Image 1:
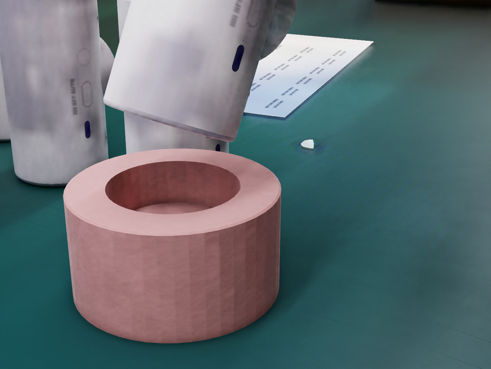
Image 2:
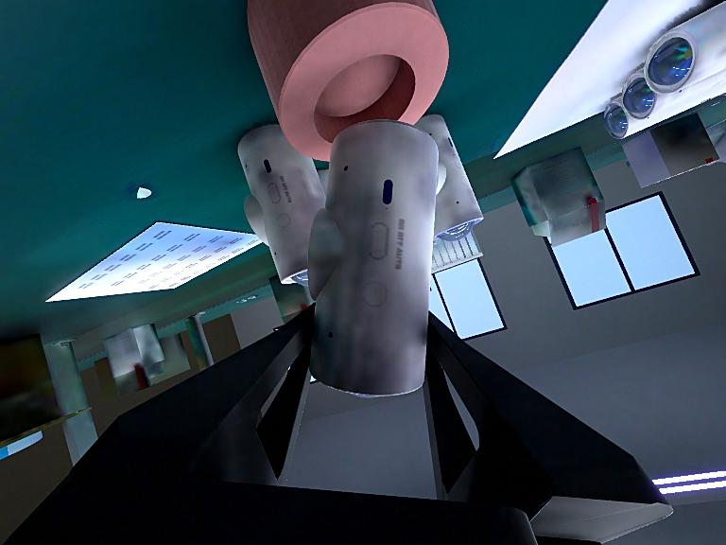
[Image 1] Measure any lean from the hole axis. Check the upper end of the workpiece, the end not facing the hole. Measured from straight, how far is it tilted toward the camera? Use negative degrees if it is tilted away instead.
-17°
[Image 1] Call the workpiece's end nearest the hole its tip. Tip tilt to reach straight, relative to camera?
17° away from the camera.
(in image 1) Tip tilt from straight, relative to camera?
17° toward the camera.
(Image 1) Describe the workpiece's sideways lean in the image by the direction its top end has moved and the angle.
Right, 18°
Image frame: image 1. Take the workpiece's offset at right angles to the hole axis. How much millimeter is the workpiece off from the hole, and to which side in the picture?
0.7 mm to the left
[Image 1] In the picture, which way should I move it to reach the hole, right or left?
right
